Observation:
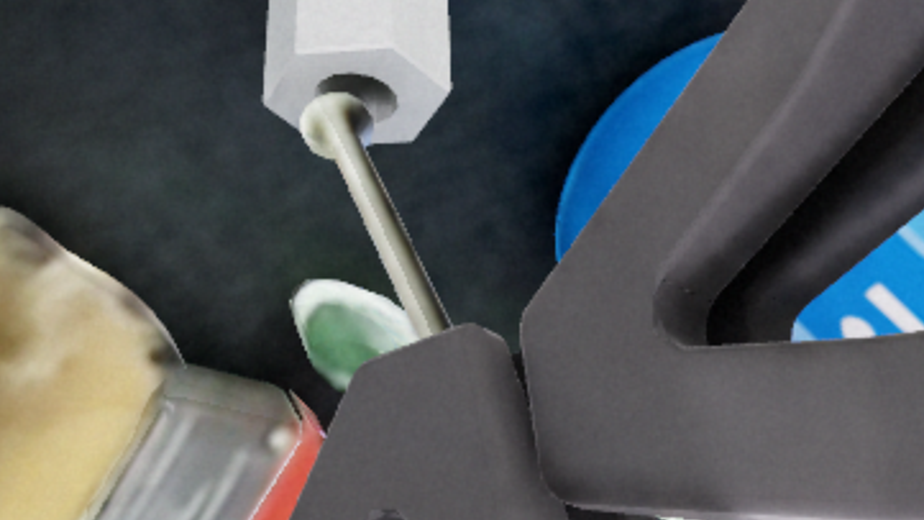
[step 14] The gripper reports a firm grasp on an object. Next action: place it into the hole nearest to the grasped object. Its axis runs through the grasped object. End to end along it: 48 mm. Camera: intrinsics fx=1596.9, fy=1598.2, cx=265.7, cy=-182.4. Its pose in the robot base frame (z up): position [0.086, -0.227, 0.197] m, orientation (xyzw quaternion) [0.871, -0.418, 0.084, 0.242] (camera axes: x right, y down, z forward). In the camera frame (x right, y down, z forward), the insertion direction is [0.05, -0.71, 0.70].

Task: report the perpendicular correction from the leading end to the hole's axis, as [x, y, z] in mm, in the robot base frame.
[1.5, -1.1, 1.0]

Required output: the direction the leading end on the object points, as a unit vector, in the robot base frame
[0.16, -0.03, -0.99]

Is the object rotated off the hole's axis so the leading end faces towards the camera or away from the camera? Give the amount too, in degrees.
away, 18 degrees

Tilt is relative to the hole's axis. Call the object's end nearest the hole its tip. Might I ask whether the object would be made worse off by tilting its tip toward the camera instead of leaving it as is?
No

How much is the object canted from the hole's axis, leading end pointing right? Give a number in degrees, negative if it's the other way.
-16

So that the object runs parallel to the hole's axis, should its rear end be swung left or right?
left

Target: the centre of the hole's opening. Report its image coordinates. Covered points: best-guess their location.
x=355, y=99

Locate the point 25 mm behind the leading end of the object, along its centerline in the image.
x=410, y=297

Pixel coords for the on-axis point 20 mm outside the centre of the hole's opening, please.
x=353, y=279

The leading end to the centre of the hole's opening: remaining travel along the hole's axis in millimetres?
2 mm

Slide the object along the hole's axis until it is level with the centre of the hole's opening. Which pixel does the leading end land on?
x=335, y=101
